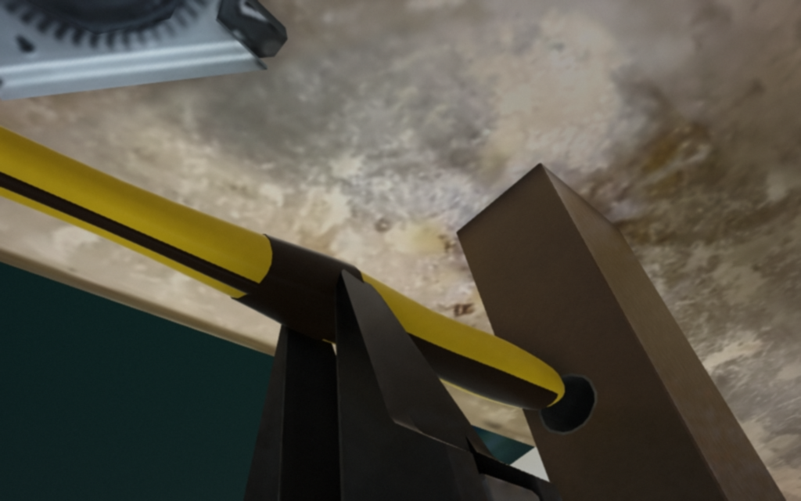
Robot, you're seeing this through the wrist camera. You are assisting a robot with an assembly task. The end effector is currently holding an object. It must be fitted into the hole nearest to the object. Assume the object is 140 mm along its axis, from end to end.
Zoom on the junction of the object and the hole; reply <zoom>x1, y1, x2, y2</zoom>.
<zoom>420, 240, 660, 480</zoom>
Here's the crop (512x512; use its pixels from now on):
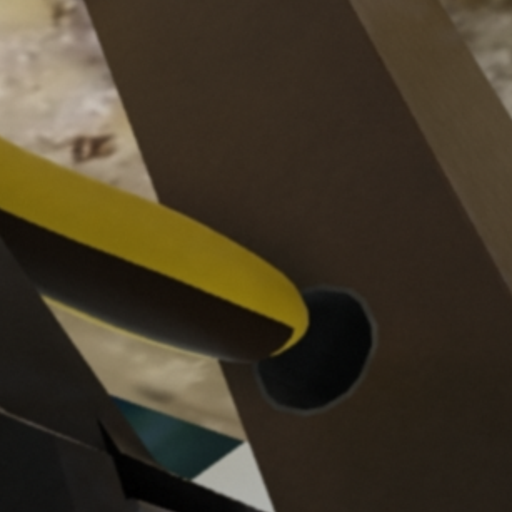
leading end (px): (285, 331)
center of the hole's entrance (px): (313, 349)
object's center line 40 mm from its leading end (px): (40, 227)
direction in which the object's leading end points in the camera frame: [0.62, 0.34, 0.70]
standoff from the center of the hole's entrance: 5.4 mm
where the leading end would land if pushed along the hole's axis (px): (315, 346)
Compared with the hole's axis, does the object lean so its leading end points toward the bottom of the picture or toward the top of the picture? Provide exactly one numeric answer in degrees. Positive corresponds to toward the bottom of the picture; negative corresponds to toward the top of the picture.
-2
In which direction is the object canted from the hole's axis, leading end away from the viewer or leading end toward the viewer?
away
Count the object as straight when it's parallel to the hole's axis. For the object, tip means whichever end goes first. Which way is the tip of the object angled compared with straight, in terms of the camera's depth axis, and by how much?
Away from the camera, 8°
